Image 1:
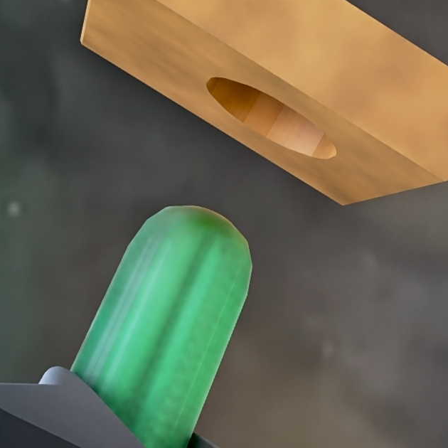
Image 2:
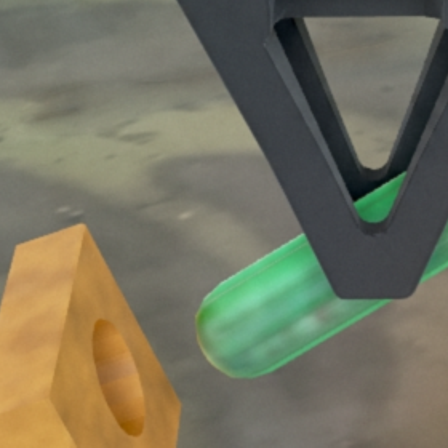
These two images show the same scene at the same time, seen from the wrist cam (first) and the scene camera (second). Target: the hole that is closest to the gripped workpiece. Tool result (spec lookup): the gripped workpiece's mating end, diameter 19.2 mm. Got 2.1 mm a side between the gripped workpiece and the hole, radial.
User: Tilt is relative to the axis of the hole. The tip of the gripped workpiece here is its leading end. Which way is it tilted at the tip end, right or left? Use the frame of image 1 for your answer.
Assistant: left
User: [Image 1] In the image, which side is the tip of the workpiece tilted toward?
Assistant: Left
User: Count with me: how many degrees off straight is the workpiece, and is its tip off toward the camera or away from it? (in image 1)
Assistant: 11 degrees, away from the camera.
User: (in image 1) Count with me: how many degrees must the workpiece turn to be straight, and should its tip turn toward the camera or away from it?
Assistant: 11 degrees, toward the camera.
